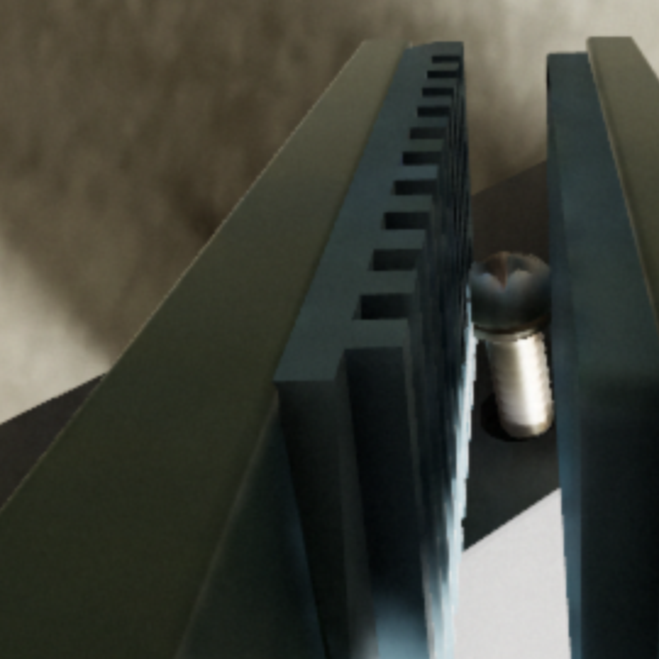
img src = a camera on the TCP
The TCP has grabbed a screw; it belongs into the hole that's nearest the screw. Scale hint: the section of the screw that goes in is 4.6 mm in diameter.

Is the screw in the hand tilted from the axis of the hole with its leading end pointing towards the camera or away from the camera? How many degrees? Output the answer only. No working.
1 degree towards

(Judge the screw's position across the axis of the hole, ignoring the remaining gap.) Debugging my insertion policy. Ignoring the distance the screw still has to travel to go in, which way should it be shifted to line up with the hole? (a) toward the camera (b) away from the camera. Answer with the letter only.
b

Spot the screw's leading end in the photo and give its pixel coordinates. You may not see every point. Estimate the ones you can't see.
(527, 420)

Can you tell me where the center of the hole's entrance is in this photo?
(519, 411)

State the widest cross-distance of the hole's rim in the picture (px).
84

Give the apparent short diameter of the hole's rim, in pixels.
58

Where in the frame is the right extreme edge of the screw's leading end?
(554, 415)

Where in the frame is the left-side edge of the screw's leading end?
(500, 425)

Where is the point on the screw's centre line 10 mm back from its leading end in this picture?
(512, 331)

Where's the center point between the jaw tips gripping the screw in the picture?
(503, 194)

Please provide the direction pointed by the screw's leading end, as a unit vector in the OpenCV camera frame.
[0.09, 0.80, 0.59]

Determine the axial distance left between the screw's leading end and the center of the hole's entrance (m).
0.0006

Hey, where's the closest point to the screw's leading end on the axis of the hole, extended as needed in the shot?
(519, 405)

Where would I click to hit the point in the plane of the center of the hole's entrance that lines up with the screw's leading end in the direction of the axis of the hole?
(528, 426)

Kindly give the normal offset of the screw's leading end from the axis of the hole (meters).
0.0021
